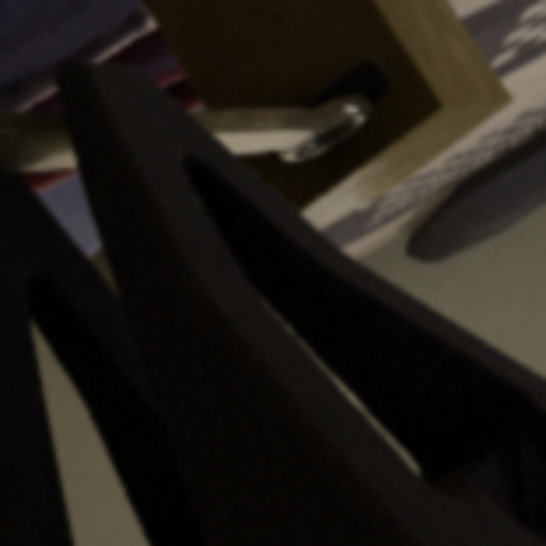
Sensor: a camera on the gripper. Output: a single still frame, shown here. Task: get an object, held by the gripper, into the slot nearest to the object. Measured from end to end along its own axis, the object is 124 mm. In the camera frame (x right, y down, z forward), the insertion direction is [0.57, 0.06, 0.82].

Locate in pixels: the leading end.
x=345, y=126
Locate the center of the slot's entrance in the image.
x=337, y=104
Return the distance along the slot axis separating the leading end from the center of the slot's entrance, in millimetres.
0.6 mm
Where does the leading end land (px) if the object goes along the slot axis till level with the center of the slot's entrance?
x=347, y=126
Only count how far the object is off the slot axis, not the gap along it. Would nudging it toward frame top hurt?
No
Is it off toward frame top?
No
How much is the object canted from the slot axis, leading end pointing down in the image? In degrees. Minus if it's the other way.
1
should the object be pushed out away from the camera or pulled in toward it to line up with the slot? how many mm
pushed out away from the camera, 1.7 mm
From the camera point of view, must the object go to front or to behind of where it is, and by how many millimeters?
To behind, 1.7 mm
